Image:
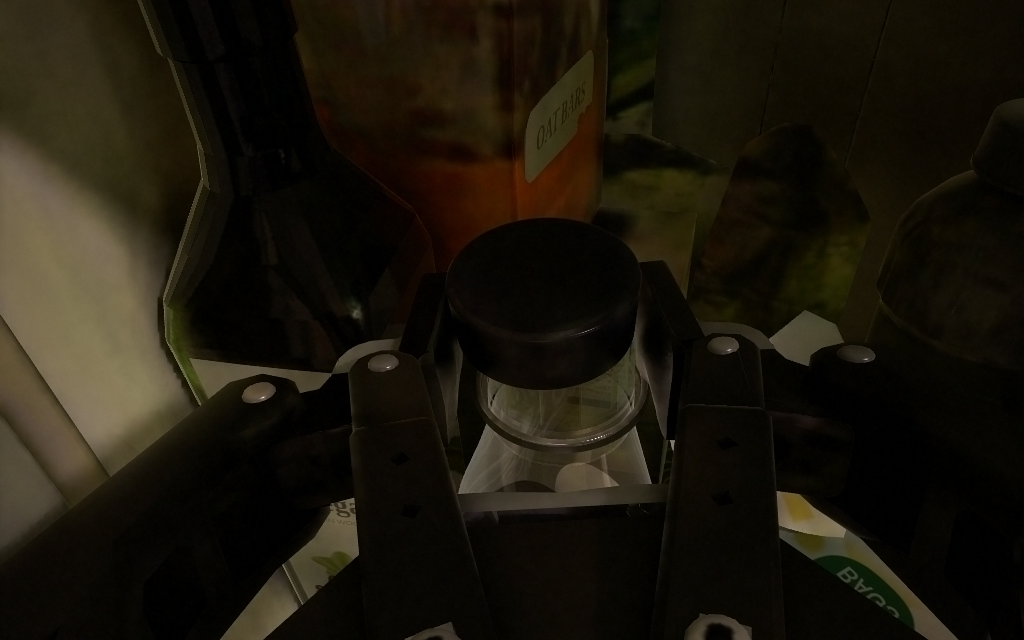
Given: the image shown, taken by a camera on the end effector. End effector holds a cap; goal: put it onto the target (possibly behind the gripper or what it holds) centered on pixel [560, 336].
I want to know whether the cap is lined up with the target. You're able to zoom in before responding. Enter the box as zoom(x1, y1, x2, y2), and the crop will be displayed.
zoom(360, 180, 710, 530)
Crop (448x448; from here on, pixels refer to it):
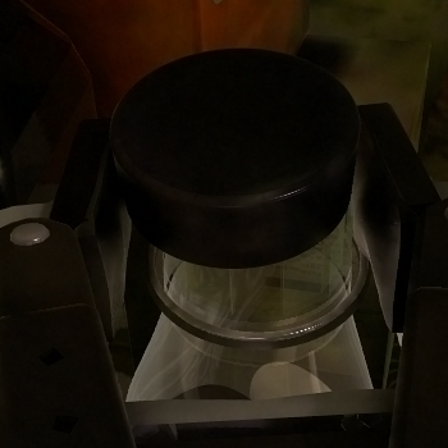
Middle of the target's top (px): [256, 199]
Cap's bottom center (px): [237, 186]
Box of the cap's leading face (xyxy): [125, 116, 352, 271]
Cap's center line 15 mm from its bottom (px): [232, 116]
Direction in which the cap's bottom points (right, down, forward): [0.09, 0.74, 0.67]
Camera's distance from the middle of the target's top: 15.0 cm
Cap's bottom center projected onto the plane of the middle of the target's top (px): [237, 202]
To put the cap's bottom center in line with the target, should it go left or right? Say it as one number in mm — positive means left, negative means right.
-3
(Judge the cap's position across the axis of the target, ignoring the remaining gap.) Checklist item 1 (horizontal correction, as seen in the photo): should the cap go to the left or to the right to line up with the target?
Right
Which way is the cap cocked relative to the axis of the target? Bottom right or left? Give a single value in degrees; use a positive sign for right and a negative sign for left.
+2
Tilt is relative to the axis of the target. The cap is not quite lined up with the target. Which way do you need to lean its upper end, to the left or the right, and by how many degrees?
To the right, 2°
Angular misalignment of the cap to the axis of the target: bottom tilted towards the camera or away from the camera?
Away
